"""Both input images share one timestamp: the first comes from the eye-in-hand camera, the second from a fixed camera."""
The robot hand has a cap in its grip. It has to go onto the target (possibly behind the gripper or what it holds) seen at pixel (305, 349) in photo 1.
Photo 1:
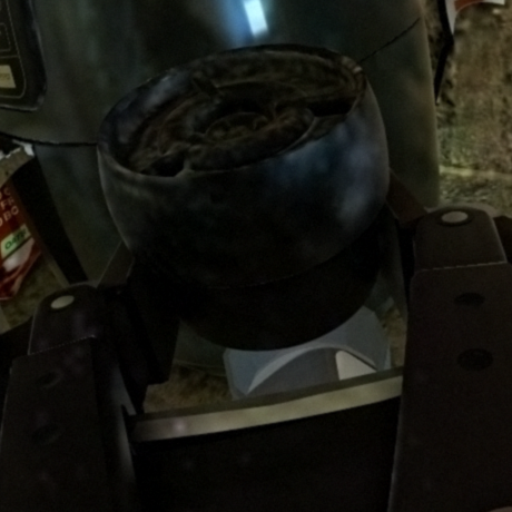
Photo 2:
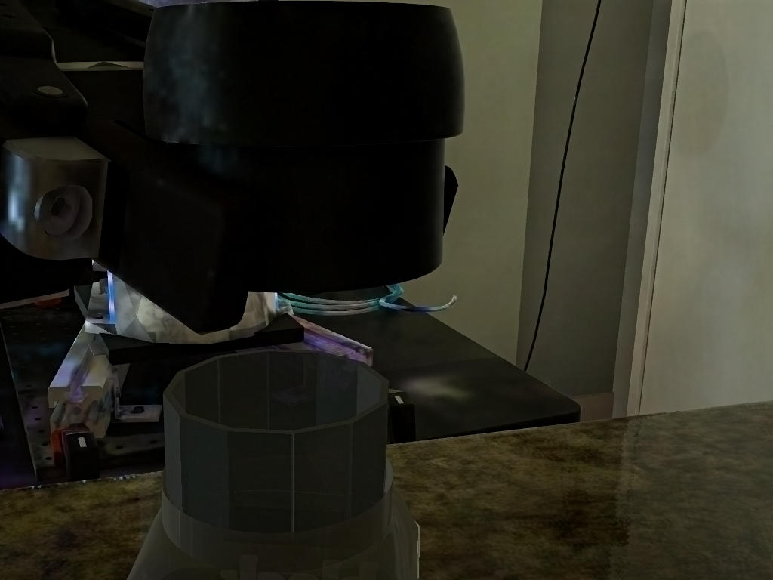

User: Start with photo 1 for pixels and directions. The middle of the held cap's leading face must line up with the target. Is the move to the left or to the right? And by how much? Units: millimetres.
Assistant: right, 2.7 mm
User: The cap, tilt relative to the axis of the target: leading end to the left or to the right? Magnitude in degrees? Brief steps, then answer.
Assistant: Leading end at [274, 268]
30 mm back along its center line: [244, 154]
If it were straight, that would be at [246, 149]
The difference has a component of 2.5 px to the left
At about 5.34 px/mm, that's 2.5 / 5.34 = 0.5 mm
Its back end leans asin(0.5 / 30) = 1° that way, so its leading end points to the right
=> right, 1°
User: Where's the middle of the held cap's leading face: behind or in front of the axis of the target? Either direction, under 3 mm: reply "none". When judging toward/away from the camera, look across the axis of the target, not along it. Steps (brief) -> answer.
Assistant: Photo 1: leading end at [274, 268], target at [305, 349]
Photo 2: leading end at [309, 262], target at [278, 386]
Let g be the gap along the axis, d the offset away from photo 1's camera, and s the offset to the right in photo 1
s ≈ -2.7 mm
In photo 1 it looks 18.9 mm out along the axis: 0.65 g + 0.76 d + 0.01 s = 18.9
In photo 2 it looks 21.5 mm out along the axis: 0.93 g - 0.26 d - 0.27 s = 21.5
Solving: g = 23.6 mm, d = 4.7 mm
=> behind
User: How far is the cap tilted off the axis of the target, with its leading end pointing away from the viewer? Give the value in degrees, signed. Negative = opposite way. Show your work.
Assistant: Leading end at [274, 268]
30 mm back along its center line: [244, 154]
If it were straight, that would be at [246, 149]
The difference has a component of 4.1 px toward the viewer
At about 2.46 px/mm, that's 4.1 / 2.46 = 1.7 mm
Its back end leans asin(1.7 / 30) = 3° that way, so its leading end points away from the viewer
=> 3
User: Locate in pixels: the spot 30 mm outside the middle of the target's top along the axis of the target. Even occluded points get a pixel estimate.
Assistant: [284, 257]
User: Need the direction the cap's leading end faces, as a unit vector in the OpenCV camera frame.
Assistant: [0.16, 0.78, 0.61]
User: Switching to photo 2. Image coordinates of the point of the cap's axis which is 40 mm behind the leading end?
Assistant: [303, 24]
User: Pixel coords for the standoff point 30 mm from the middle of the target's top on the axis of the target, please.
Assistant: [278, 225]
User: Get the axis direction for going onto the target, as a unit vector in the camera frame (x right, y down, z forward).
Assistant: [-0.03, 0.96, 0.28]
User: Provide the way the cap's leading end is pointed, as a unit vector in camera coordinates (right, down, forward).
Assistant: [0.00, 0.97, 0.23]
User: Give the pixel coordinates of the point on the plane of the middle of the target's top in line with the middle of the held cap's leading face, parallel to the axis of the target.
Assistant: [308, 388]
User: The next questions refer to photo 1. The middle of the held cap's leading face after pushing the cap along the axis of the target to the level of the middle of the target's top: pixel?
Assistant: [291, 338]
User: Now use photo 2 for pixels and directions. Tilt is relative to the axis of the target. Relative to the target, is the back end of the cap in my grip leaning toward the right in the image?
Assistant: No
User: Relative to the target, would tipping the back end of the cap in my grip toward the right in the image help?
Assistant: Yes
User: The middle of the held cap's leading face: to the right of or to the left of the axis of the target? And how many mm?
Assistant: right, 5.3 mm
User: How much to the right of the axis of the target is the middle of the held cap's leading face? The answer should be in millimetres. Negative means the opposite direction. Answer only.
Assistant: 5.3
